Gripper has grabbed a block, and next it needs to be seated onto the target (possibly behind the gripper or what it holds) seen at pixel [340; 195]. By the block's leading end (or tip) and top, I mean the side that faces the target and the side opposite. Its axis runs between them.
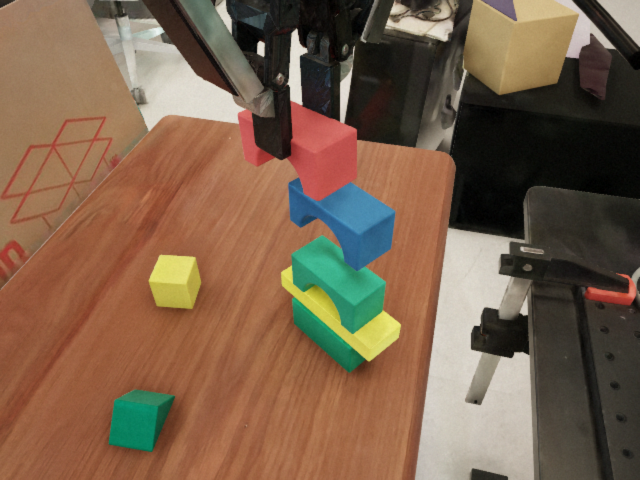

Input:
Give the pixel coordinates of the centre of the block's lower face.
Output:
(299, 169)
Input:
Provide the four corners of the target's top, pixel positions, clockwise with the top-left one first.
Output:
(286, 182), (323, 163), (397, 210), (359, 234)
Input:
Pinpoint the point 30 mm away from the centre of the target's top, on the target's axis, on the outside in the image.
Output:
(341, 150)
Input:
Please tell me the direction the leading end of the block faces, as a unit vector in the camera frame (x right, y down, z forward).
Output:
[0.04, 0.76, 0.65]
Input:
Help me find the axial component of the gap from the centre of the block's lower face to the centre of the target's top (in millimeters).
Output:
17.7 mm
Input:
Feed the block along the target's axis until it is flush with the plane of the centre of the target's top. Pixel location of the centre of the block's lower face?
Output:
(300, 194)
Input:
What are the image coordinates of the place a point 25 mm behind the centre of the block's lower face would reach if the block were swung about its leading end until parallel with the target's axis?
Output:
(297, 129)
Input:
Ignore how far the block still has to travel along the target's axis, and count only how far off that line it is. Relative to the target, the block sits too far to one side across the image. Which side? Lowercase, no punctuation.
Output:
left
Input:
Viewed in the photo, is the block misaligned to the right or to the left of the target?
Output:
Left
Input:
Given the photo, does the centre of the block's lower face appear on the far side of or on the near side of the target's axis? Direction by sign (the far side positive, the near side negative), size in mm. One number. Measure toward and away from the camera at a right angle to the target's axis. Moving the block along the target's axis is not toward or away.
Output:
1.1
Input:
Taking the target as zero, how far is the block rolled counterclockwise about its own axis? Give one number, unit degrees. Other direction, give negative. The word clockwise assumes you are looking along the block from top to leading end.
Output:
2.8
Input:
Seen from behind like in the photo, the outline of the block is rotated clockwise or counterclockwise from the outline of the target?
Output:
counterclockwise
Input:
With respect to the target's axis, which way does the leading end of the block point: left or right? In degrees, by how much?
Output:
Right, 2.4°
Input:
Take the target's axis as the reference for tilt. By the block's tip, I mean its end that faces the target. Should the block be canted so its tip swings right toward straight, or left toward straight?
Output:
Left
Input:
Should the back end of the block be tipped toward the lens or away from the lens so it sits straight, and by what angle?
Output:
Toward the lens, 2.5°
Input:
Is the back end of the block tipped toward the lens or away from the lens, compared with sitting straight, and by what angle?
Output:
Away from the lens, 2.5°
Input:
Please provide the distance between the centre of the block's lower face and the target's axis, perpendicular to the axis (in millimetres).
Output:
22.7 mm
